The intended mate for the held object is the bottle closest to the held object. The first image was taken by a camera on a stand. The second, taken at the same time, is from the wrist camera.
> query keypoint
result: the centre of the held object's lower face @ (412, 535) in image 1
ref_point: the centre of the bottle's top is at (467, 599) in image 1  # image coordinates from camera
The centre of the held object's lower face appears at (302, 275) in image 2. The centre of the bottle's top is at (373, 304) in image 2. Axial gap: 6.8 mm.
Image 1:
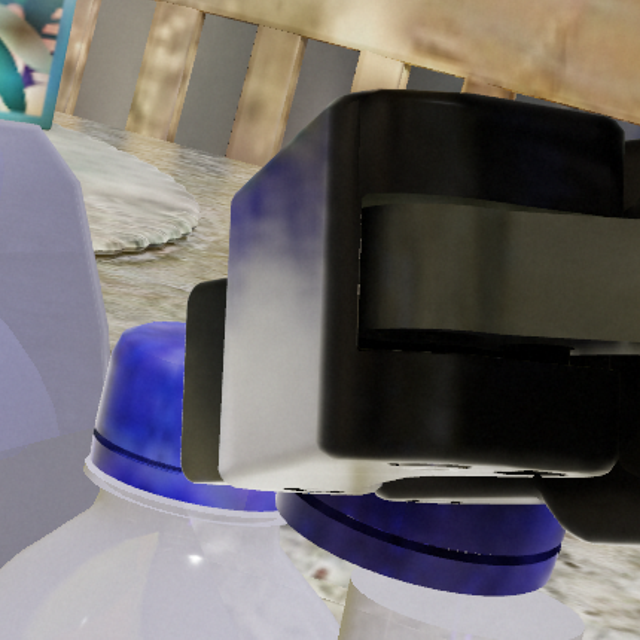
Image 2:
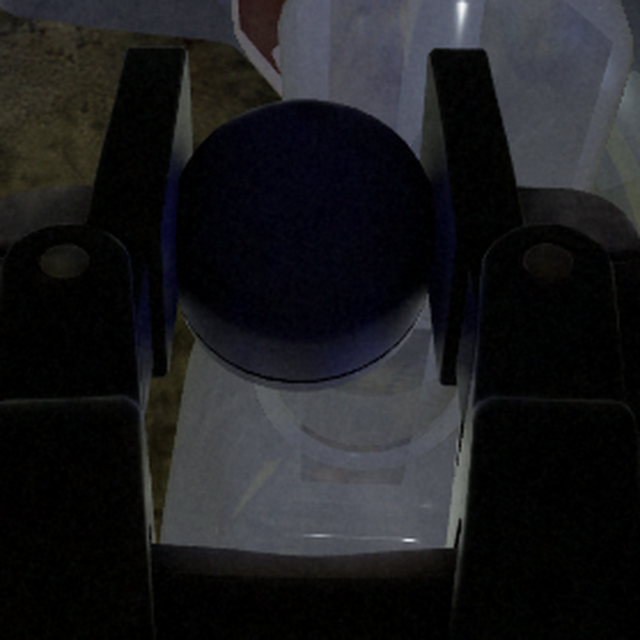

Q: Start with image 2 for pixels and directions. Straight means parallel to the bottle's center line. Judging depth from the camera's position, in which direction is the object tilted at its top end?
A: Toward the camera's position

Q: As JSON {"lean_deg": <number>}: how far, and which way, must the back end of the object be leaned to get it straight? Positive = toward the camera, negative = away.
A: {"lean_deg": -6}

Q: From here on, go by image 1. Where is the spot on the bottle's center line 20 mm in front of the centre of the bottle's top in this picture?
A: (508, 424)

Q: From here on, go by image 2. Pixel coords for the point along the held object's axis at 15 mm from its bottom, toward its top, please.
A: (302, 223)

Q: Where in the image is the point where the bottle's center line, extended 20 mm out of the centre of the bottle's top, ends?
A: (381, 223)

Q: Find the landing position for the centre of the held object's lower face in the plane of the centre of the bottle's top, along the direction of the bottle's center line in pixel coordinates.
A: (302, 301)

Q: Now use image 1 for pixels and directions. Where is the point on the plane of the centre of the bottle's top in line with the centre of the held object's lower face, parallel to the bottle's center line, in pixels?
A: (399, 595)

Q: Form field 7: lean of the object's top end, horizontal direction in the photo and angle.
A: Right, 3°

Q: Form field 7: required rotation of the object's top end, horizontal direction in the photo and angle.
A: Left, 3°
